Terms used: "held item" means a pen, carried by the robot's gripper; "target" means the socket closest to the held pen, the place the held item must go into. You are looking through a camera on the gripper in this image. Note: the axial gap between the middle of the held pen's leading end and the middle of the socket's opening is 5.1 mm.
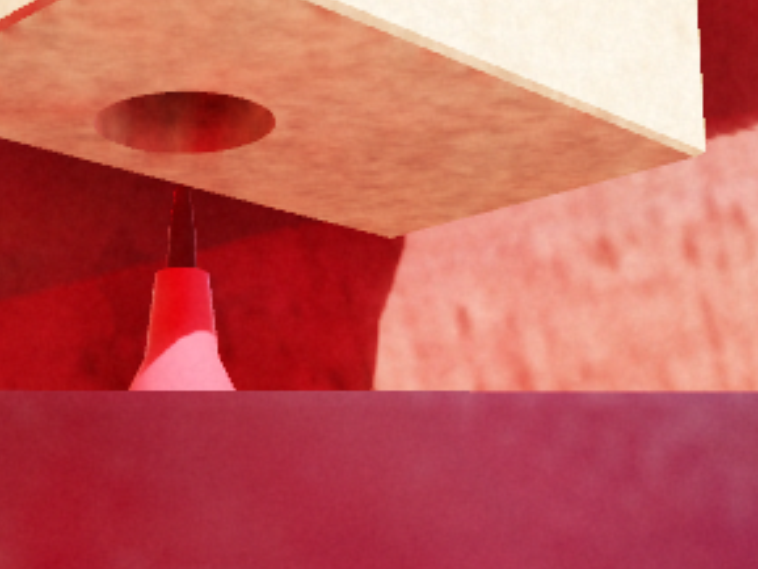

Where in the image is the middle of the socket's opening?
x=184, y=124

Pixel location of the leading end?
x=182, y=183

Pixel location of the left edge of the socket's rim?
x=93, y=125

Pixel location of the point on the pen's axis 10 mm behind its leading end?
x=182, y=298

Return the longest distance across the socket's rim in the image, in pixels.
182

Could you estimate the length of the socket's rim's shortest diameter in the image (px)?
62

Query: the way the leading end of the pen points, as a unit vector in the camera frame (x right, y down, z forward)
[0.00, -0.98, 0.18]

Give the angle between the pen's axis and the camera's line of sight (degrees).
69

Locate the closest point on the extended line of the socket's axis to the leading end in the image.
x=185, y=183

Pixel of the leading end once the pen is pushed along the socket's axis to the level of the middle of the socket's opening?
x=181, y=124

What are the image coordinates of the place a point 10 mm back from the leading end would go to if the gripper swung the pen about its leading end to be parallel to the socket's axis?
x=183, y=300

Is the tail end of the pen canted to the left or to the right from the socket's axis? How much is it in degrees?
1° left

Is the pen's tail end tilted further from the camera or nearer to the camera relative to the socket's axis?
nearer

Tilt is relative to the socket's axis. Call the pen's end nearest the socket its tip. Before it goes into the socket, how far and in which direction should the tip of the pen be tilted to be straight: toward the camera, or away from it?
3° toward the camera
